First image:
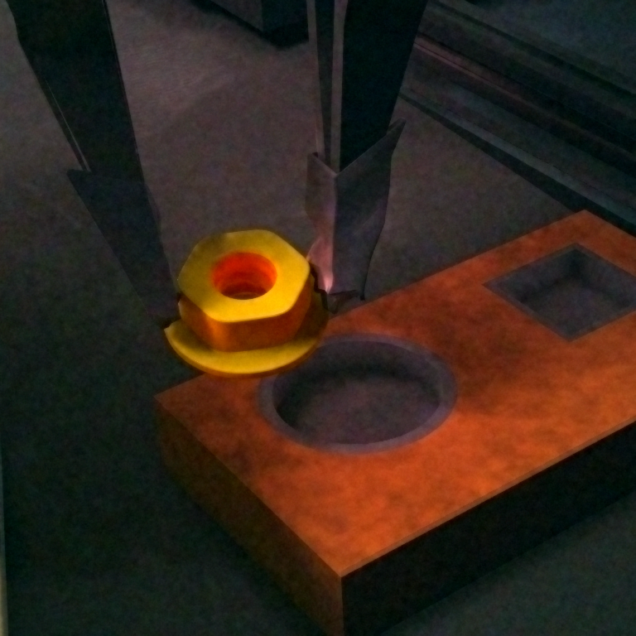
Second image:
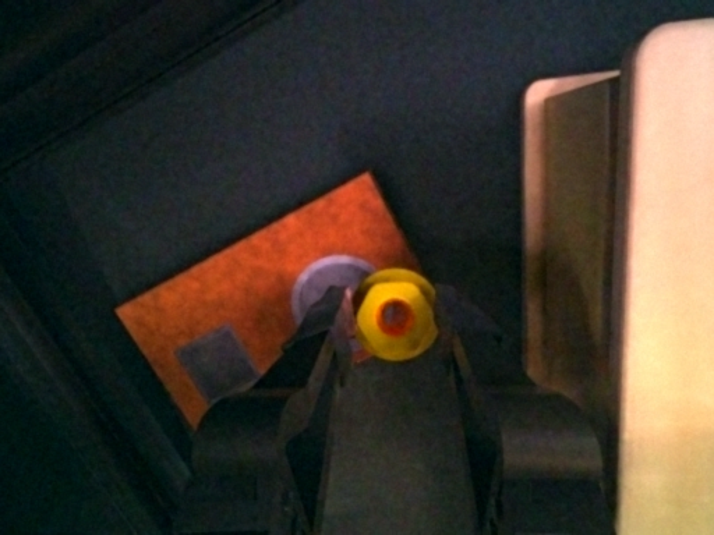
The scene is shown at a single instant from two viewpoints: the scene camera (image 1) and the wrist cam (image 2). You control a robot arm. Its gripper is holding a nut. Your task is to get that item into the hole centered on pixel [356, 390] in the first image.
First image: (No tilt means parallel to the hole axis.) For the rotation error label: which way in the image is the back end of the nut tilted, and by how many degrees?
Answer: Right, 2°
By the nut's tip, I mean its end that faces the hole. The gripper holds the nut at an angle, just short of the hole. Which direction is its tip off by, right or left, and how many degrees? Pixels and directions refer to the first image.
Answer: Left, 2 degrees
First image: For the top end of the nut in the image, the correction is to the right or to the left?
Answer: left
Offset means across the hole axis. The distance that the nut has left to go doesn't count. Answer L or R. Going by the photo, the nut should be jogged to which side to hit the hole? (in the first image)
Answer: R
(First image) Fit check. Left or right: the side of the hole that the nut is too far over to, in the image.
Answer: Left
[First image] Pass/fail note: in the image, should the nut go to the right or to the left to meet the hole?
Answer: To the right
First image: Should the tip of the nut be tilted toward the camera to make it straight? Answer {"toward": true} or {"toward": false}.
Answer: {"toward": true}
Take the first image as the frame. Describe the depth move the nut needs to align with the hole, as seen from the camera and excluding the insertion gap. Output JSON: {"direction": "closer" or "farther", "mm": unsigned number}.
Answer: {"direction": "farther", "mm": 8}
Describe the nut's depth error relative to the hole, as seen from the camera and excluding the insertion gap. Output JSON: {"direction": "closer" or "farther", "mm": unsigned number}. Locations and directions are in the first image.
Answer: {"direction": "closer", "mm": 8}
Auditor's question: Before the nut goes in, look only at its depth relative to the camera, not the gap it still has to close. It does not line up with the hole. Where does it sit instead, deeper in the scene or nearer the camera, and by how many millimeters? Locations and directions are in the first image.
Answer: Nearer the camera, 8 mm
